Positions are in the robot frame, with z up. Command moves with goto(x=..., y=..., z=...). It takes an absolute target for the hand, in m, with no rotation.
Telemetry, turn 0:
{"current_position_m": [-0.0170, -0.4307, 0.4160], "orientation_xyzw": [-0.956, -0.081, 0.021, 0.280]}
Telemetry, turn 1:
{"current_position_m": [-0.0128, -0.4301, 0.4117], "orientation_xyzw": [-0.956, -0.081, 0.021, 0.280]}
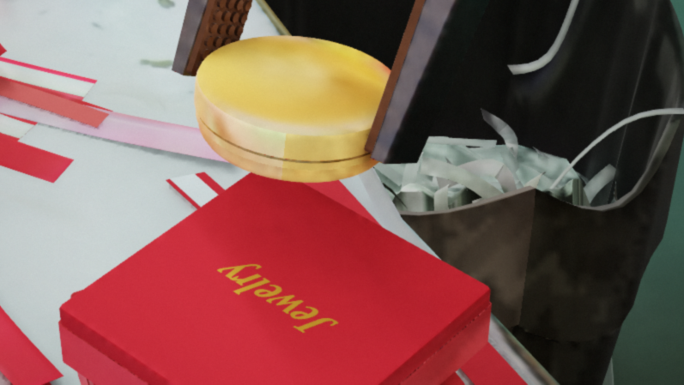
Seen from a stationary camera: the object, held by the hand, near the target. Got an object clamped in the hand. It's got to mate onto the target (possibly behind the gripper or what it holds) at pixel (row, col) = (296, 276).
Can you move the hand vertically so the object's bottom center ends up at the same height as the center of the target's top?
goto(x=-0.0128, y=-0.4301, z=0.3740)
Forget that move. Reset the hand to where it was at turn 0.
goto(x=-0.0170, y=-0.4307, z=0.4160)
